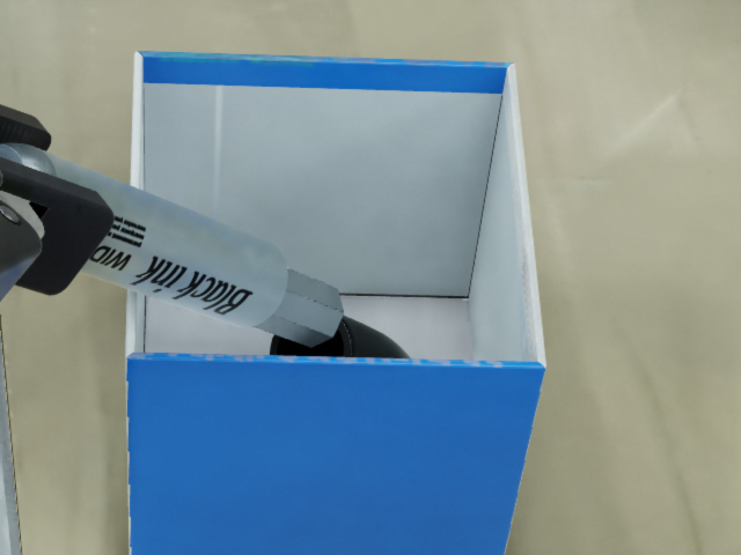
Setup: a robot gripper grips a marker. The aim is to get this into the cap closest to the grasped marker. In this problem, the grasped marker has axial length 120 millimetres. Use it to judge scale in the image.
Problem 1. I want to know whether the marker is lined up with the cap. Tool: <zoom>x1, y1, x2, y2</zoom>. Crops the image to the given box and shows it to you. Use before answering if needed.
<zoom>160, 180, 440, 460</zoom>
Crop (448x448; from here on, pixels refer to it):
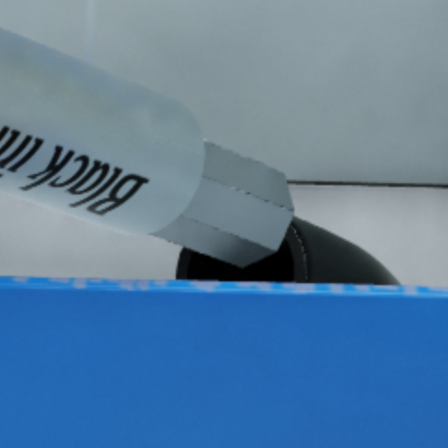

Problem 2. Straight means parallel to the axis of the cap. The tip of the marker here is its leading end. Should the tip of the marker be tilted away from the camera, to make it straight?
Yes

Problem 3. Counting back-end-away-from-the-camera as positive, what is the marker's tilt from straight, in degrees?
6 degrees

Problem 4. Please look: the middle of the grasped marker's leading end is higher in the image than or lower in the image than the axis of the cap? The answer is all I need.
higher

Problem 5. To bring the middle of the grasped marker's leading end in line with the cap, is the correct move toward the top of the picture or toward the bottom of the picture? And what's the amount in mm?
down, 9 mm
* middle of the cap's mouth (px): [240, 274]
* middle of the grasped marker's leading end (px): [248, 213]
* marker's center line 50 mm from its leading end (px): [51, 139]
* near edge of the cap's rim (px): [289, 294]
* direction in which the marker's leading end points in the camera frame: [0.52, 0.21, 0.83]
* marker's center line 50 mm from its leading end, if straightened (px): [85, 146]
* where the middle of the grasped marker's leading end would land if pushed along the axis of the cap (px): [259, 218]
